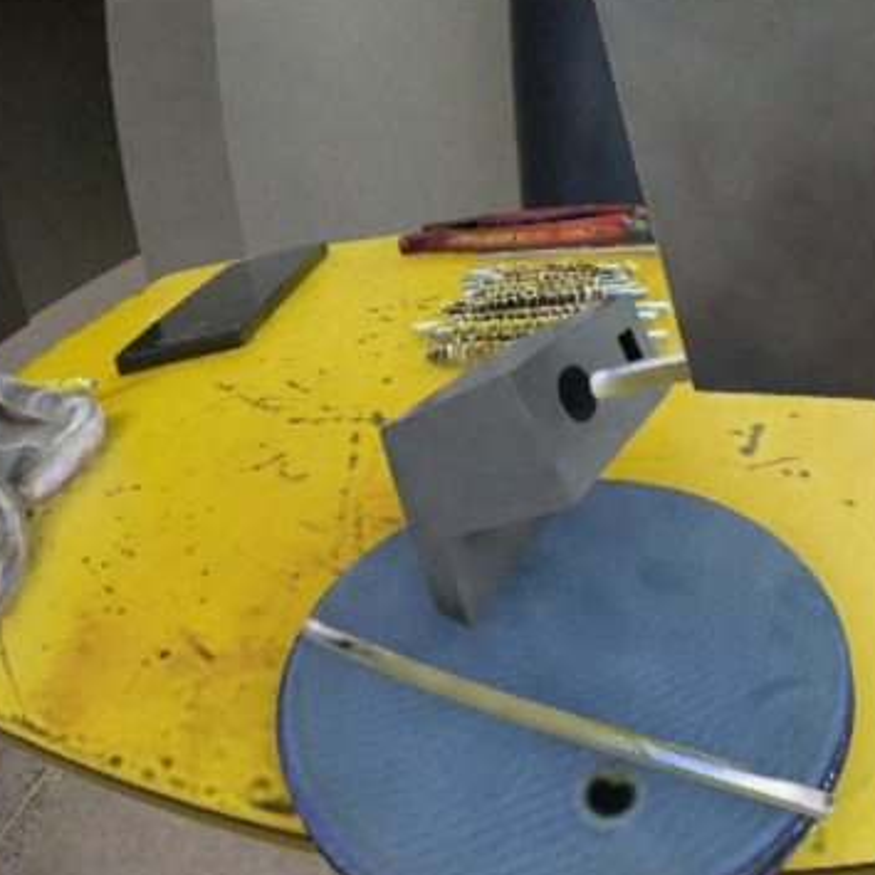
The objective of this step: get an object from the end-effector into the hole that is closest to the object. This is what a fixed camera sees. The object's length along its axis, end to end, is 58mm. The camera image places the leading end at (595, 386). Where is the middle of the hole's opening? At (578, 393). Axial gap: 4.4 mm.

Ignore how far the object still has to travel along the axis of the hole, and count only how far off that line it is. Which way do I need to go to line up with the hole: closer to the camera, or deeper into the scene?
Deeper into the scene.
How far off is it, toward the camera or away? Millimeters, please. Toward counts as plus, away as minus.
+2.8 mm
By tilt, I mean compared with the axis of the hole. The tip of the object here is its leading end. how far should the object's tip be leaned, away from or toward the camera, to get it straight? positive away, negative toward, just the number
-5°
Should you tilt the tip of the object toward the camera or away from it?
toward
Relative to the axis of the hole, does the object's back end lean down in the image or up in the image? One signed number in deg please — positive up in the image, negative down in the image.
-6
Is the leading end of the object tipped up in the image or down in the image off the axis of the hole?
Up
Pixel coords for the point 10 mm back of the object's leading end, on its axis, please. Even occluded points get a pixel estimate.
(667, 372)
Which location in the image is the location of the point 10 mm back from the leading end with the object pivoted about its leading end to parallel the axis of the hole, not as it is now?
(668, 361)
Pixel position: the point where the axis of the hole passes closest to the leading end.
(607, 383)
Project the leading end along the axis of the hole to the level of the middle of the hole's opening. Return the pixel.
(565, 397)
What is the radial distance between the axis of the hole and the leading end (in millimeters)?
2.8
